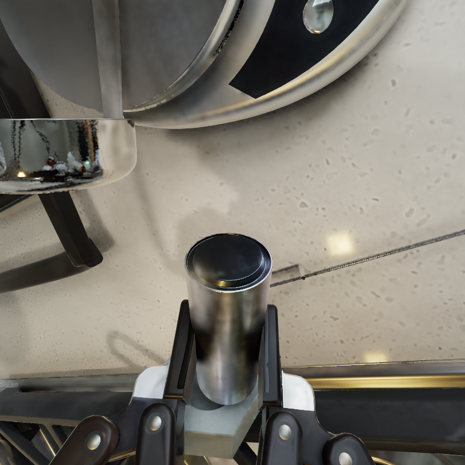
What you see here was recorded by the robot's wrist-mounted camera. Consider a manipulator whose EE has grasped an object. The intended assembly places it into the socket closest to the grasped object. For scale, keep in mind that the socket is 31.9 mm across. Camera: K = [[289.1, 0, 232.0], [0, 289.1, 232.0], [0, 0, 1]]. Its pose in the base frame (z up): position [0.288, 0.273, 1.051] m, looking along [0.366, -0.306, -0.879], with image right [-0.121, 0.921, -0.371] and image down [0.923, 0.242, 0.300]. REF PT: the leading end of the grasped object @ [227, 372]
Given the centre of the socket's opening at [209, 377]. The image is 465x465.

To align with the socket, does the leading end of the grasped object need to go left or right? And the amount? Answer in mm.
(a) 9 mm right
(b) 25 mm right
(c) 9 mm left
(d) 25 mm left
c
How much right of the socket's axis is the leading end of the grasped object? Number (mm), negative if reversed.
+9
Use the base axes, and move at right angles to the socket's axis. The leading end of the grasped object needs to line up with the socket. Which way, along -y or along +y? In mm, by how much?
-y, 9 mm
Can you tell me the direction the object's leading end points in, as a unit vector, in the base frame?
[0.96, -0.01, -0.28]
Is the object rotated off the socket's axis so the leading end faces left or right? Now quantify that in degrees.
0 degrees
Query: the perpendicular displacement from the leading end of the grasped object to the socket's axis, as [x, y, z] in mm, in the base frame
[1.0, -8.8, 3.4]
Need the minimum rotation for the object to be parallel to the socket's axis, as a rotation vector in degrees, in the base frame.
[0, -1, 0]
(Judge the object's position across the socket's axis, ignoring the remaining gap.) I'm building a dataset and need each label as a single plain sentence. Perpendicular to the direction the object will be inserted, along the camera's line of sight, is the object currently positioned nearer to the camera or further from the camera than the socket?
It is positioned nearer to the camera.
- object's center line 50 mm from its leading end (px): [228, 310]
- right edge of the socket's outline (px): [239, 375]
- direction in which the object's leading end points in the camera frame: [-0.02, 0.80, 0.60]
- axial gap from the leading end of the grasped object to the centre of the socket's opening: 5 mm
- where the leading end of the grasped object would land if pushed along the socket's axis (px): [227, 378]
